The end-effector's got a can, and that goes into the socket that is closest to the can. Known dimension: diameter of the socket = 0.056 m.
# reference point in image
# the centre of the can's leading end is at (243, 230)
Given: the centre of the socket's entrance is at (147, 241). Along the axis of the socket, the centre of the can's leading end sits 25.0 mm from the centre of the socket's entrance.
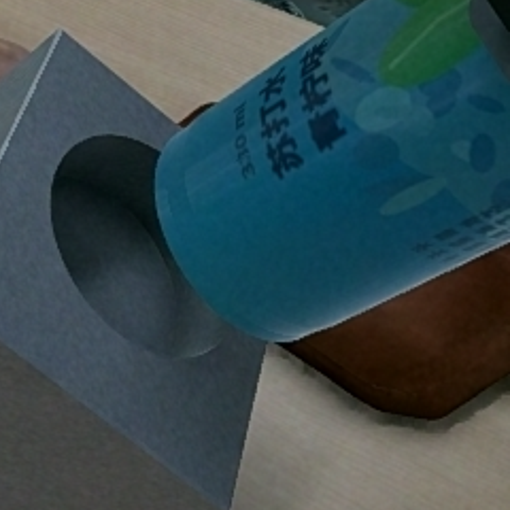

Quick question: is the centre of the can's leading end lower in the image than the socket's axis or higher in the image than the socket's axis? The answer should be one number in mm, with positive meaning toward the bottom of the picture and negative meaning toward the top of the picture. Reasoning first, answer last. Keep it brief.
Leading end at (243, 230), socket at (147, 241)
Gap along the axis ≈ 25.0 mm
Pushed straight in, it lands at (168, 275)
Its miss has a component of 39.4 px toward the bottom of the picture
Scale that way ≈ 4.4 px/mm
Offset = 39.4 / 4.4 = 9.0 mm
Answer: 9.0
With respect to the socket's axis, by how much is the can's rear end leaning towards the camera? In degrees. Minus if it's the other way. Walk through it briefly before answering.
Leading end at (243, 230)
50 mm back along its center line: (426, 124)
If it were straight, that would be at (424, 122)
The difference has a component of 0.6 px further from the camera
At about 2.56 px/mm, that's 0.6 / 2.56 = 0.2 mm
Its rear end leans asin(0.2 / 50) = 0° that way
Answer: 0
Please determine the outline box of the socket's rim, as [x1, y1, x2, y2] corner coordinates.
[50, 134, 239, 357]
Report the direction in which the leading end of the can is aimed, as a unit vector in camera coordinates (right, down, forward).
[-0.55, 0.48, 0.68]
